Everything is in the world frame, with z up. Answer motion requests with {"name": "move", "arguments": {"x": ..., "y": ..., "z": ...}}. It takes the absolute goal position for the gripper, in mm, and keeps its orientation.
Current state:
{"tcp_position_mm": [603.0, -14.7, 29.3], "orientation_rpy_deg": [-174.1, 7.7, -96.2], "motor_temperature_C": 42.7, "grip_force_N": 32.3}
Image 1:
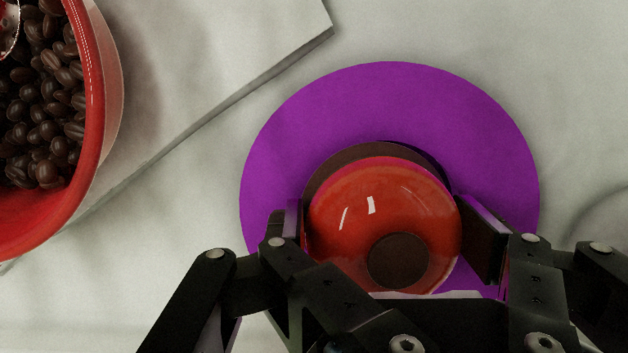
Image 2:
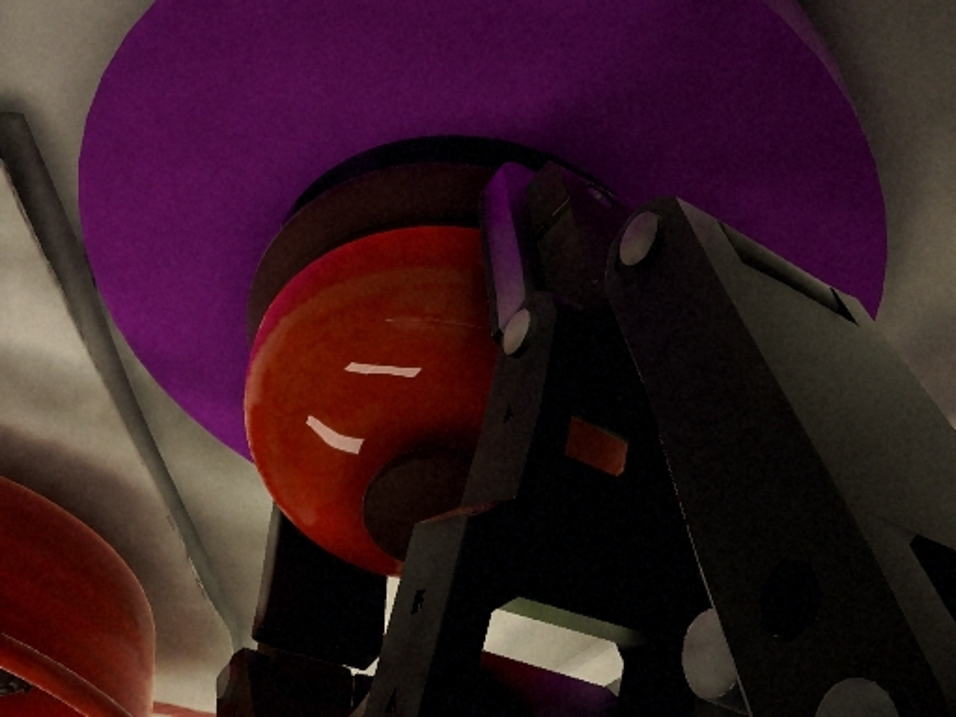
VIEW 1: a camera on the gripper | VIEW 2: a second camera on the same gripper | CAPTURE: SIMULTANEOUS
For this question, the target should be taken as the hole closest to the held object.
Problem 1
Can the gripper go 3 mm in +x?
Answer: {"name": "move", "arguments": {"x": 606.0, "y": -14.7, "z": 29.3}}
